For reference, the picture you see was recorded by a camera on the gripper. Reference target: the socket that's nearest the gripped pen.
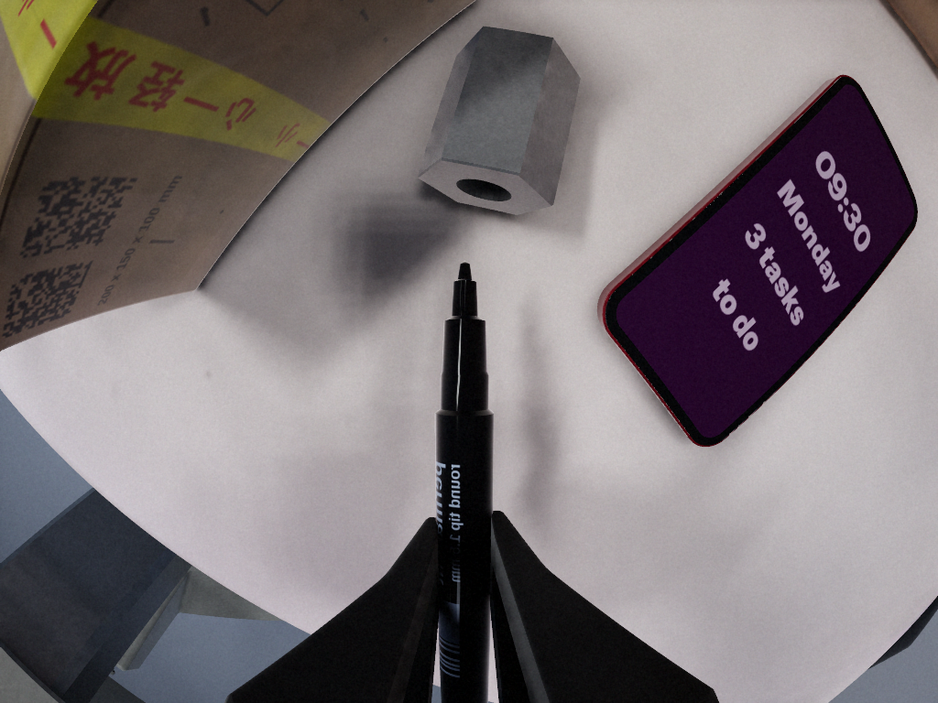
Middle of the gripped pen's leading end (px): [465, 260]
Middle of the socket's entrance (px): [483, 190]
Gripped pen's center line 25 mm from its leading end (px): [464, 362]
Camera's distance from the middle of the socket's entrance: 11.5 cm
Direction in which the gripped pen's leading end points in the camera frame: [0.00, -1.00, 0.03]
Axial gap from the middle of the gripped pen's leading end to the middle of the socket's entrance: 1.99 cm
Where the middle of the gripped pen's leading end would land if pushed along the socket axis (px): [484, 186]
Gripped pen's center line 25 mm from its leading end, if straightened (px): [440, 359]
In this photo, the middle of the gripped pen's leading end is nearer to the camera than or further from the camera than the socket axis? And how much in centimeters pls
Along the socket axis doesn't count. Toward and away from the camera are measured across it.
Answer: Nearer, 0.36 cm
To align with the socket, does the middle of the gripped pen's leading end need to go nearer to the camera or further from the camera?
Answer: Further
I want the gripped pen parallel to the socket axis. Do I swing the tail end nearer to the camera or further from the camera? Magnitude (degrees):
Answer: Further, 5°
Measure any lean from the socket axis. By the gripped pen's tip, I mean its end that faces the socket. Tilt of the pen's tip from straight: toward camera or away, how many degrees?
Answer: Away, 5°
